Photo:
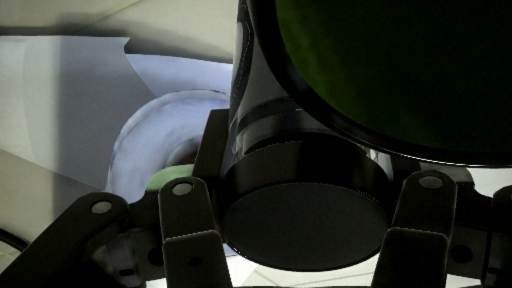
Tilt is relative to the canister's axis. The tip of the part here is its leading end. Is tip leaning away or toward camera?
away
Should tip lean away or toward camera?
toward
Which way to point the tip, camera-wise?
Toward the camera.
